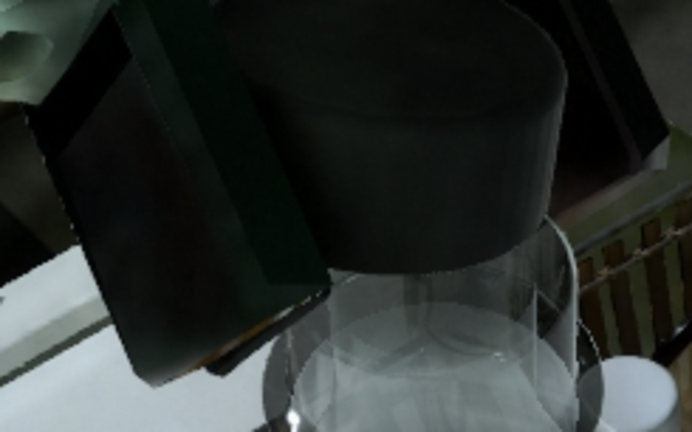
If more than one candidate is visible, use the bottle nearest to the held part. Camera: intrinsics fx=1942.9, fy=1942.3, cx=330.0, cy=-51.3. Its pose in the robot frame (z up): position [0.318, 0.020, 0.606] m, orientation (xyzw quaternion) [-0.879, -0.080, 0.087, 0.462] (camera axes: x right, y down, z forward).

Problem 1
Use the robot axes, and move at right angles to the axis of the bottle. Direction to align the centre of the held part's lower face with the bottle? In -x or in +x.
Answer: +x

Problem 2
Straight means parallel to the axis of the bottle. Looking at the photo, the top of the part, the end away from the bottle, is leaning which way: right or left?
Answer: right

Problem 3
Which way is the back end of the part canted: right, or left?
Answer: It's canted right.

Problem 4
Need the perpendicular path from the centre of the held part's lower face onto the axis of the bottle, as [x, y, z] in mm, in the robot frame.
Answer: [5.1, -2.9, 0.0]

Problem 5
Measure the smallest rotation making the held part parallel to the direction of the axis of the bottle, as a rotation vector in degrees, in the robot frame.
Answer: [12, -8, 0]

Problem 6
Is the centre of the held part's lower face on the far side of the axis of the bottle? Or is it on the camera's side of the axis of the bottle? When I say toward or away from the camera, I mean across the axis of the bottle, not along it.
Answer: Far side

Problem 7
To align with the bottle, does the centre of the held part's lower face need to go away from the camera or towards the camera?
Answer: Towards

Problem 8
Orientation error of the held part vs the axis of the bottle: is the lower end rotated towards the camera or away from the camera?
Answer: Towards

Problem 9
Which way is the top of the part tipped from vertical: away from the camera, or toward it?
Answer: away
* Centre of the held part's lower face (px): (365, 175)
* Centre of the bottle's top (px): (423, 263)
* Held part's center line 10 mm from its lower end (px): (379, 67)
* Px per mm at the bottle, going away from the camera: 8.4
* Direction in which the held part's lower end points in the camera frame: [-0.10, 0.91, 0.40]
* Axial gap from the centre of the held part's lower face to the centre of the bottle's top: 6.5 mm
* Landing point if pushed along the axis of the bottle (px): (371, 234)
